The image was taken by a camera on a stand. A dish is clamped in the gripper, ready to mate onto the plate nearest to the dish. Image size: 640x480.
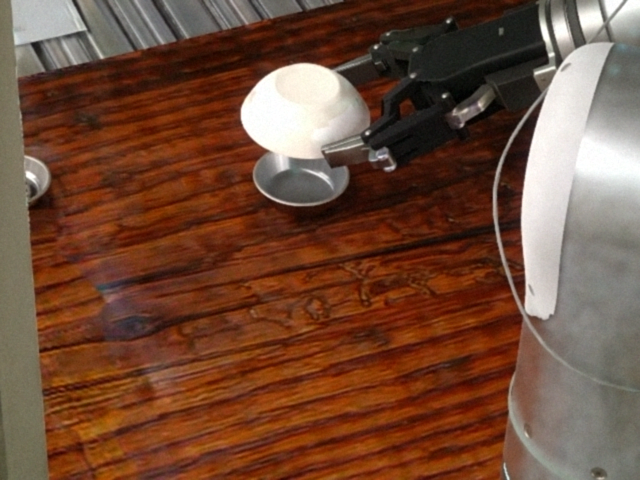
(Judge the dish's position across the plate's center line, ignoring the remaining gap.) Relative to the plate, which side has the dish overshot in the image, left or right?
Right
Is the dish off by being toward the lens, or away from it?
Away from the lens, 5.2 mm.
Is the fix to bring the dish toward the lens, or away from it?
Toward the lens, 5.2 mm.
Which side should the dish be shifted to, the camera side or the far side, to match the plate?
The camera side, 5.2 mm.
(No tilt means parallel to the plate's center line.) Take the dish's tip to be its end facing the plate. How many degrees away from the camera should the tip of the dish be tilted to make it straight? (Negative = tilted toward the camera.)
-3°
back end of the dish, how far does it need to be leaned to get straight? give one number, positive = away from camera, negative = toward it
+3°
